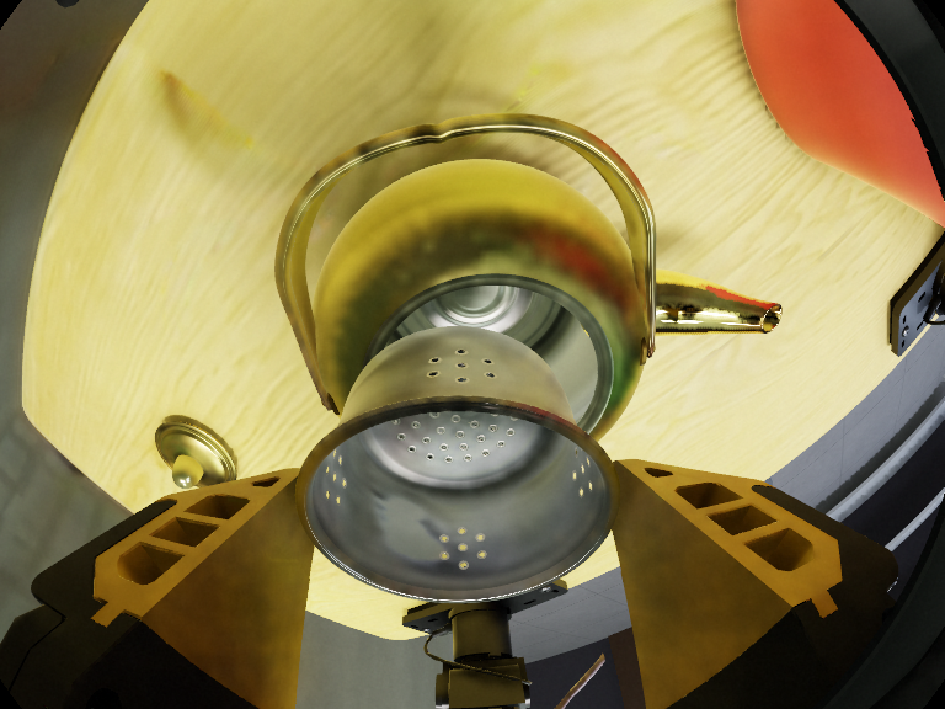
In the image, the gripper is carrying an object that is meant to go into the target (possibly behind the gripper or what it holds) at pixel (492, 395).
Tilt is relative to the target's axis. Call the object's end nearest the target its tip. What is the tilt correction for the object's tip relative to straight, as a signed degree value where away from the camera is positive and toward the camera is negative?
-3.7°

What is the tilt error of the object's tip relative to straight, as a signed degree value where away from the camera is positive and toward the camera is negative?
+3.7°

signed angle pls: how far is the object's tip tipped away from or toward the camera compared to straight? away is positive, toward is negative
+3.7°

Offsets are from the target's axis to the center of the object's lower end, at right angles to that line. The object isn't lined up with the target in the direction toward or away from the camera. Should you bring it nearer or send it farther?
Nearer

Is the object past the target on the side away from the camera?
Yes

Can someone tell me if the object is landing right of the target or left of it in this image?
It's landing left of it.

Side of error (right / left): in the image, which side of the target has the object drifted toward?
Left
